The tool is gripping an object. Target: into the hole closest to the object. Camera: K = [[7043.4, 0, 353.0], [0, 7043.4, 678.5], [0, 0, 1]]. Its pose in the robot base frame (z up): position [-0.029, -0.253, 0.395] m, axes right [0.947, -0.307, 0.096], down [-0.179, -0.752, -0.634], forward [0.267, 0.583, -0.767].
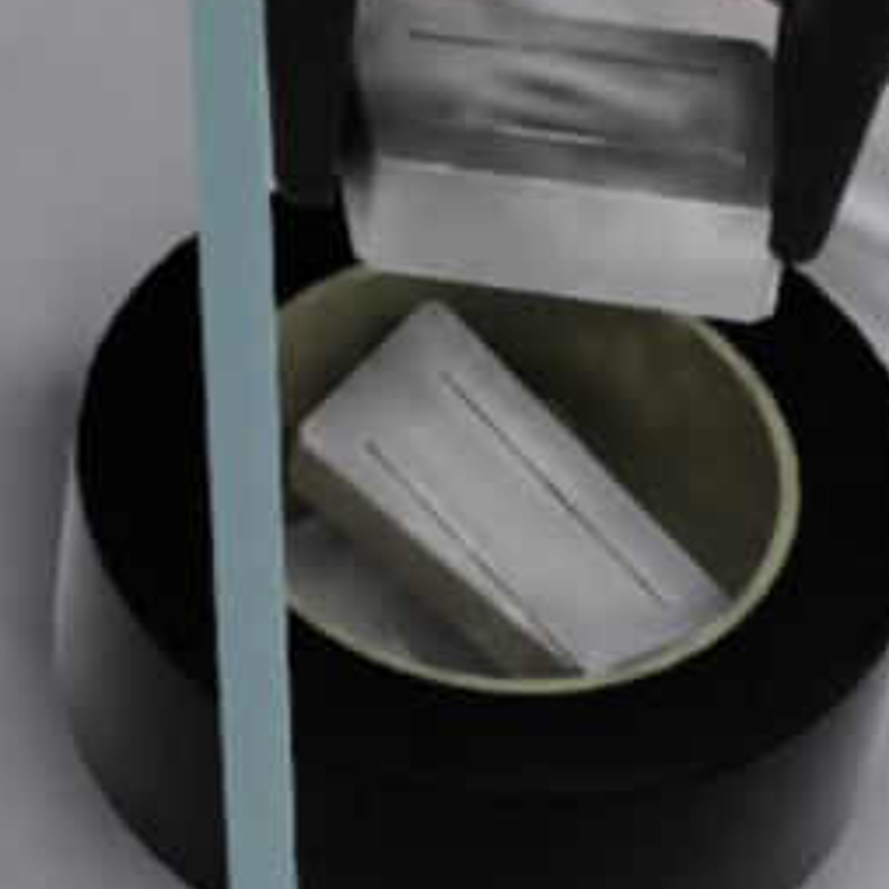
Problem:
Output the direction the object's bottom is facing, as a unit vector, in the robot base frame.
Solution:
[-0.09, -0.23, -0.97]
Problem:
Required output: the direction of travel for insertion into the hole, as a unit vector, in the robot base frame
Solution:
[0.00, 0.00, -1.00]
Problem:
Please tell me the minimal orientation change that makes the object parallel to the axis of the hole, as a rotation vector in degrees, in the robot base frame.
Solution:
[13, -5, 0]
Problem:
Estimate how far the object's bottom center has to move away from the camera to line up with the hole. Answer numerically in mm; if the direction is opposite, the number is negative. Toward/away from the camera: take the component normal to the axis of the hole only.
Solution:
+5
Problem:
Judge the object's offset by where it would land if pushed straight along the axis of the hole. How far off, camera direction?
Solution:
5 mm too close to the camera.
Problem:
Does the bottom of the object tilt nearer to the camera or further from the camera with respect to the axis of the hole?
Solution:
Nearer
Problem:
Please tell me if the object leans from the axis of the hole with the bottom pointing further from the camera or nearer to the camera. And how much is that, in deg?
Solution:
Nearer, 14°
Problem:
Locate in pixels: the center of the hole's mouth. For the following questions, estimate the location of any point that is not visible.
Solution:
x=504, y=462
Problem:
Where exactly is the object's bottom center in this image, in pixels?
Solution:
x=544, y=212
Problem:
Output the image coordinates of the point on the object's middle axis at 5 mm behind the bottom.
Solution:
x=554, y=144
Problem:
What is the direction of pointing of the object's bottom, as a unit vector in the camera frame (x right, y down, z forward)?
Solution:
[-0.11, 0.80, 0.59]
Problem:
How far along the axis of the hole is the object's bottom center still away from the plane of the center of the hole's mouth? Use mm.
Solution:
30 mm
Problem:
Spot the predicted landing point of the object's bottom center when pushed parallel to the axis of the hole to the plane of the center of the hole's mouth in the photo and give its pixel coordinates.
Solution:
x=491, y=520
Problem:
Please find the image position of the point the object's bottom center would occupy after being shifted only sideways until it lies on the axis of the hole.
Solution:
x=557, y=153
